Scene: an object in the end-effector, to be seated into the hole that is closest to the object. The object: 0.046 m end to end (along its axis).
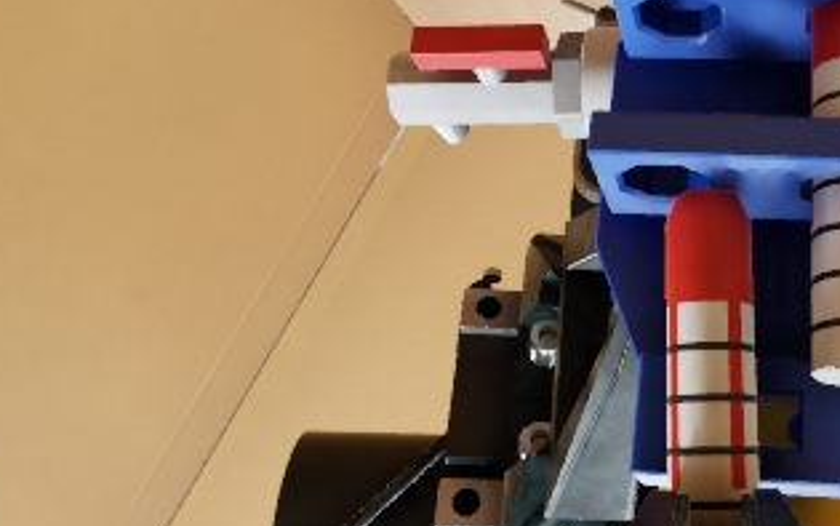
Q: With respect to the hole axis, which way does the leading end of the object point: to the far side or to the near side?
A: Near side

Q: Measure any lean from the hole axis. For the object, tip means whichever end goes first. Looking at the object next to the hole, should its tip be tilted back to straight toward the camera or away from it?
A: Its tip should be tilted back away from the camera.

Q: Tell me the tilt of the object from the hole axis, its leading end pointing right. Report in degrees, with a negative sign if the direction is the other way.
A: -4
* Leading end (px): [707, 196]
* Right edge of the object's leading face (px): [743, 195]
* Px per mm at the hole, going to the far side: 3.5
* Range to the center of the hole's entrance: 10.9 cm
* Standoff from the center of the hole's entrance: 2 mm
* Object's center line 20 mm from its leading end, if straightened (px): [697, 383]
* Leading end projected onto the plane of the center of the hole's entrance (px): [708, 179]
